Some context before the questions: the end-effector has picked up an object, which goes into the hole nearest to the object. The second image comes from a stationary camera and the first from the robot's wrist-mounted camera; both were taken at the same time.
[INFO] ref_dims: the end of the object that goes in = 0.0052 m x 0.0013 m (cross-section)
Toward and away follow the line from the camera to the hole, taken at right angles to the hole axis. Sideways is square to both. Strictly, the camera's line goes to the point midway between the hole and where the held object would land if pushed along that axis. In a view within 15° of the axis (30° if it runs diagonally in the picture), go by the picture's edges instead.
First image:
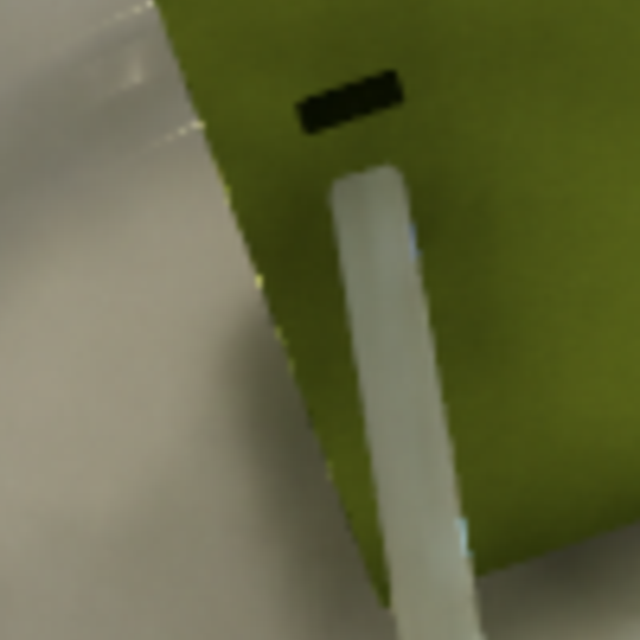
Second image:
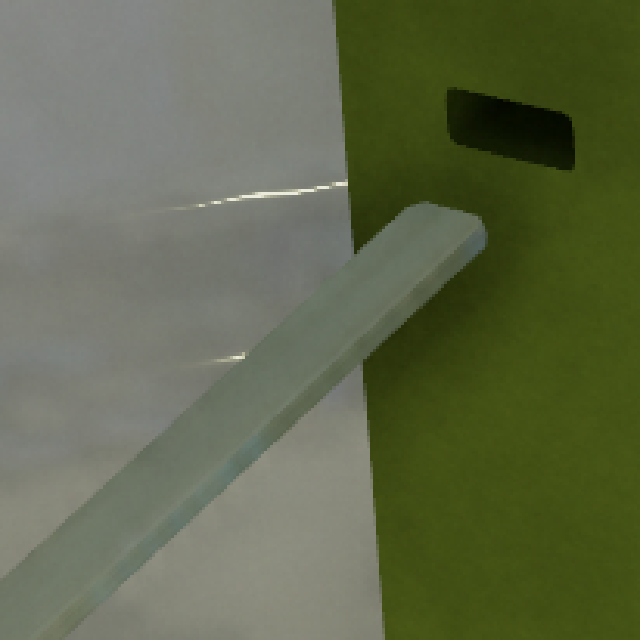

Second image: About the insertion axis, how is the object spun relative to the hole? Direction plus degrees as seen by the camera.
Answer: CCW 6°
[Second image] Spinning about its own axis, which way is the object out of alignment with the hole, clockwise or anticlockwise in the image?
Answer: It's out anticlockwise.
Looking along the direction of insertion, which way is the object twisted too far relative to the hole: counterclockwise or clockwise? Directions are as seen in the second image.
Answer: counterclockwise
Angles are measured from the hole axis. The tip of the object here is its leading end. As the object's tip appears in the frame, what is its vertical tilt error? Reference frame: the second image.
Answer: Tip tilted up
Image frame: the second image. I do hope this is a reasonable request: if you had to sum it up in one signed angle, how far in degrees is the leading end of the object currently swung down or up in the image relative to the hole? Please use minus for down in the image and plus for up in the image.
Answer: +5°
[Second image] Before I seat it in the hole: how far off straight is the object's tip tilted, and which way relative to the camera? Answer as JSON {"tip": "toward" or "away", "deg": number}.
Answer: {"tip": "toward", "deg": 16}
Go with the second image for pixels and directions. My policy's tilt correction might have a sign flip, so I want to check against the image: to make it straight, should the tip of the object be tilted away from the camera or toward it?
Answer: The tip should be tilted away from the camera.
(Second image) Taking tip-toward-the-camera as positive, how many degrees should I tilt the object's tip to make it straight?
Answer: -16 degrees
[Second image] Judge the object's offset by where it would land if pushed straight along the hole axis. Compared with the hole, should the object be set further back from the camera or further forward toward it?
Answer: Further forward
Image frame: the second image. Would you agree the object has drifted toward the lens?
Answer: No
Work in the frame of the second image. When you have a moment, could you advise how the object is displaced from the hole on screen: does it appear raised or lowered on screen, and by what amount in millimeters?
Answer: Lowered, 1.8 mm
